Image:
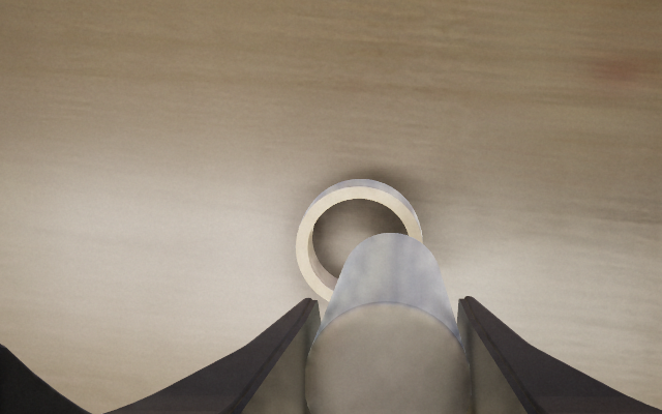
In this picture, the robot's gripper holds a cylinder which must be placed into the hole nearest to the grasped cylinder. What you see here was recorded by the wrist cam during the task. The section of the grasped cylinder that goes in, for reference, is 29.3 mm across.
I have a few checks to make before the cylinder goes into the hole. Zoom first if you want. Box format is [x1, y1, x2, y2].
[180, 64, 530, 414]
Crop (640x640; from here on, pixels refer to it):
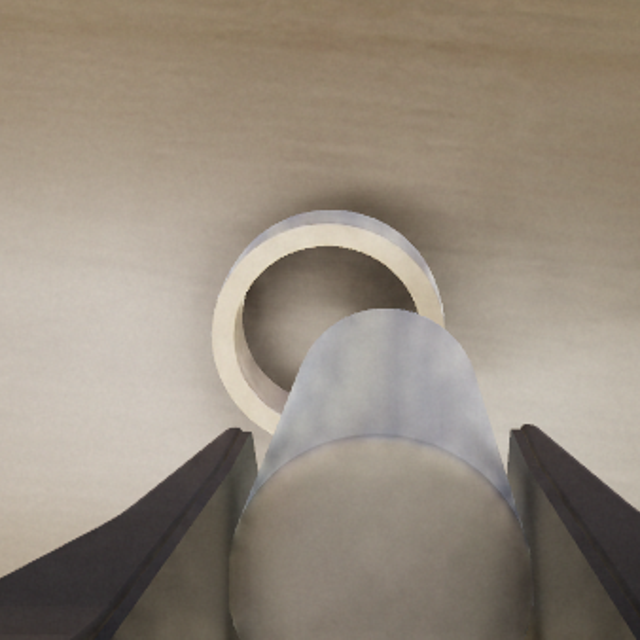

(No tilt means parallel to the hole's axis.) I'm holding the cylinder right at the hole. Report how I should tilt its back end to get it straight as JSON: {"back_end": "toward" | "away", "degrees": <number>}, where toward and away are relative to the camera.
{"back_end": "away", "degrees": 5}

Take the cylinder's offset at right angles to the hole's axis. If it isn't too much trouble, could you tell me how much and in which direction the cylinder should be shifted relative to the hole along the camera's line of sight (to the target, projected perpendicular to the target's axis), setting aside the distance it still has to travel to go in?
4.7 mm toward the camera

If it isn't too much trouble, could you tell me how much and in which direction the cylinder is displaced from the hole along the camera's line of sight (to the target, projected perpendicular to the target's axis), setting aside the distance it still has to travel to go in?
4.7 mm away from the camera

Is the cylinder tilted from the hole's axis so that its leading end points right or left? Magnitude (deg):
1° right

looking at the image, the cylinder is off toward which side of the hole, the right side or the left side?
the right side

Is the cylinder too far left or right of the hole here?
right

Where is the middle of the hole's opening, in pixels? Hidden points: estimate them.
(327, 338)

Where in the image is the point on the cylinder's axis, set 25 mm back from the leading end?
(385, 434)

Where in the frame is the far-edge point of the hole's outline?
(323, 428)

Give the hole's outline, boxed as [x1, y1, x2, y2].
[234, 245, 422, 427]

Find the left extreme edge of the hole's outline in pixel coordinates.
(233, 333)

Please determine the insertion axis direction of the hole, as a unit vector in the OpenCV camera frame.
[0.07, -0.20, 0.98]

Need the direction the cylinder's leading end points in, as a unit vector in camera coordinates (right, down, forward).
[0.09, -0.11, 0.99]

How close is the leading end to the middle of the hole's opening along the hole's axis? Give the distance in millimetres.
Unclear from nearly end-on: roughly 9 to 34 mm. A side view would settle it.

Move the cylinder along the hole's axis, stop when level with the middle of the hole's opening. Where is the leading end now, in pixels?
(385, 367)

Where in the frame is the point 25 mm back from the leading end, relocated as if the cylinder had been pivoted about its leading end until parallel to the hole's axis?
(388, 449)
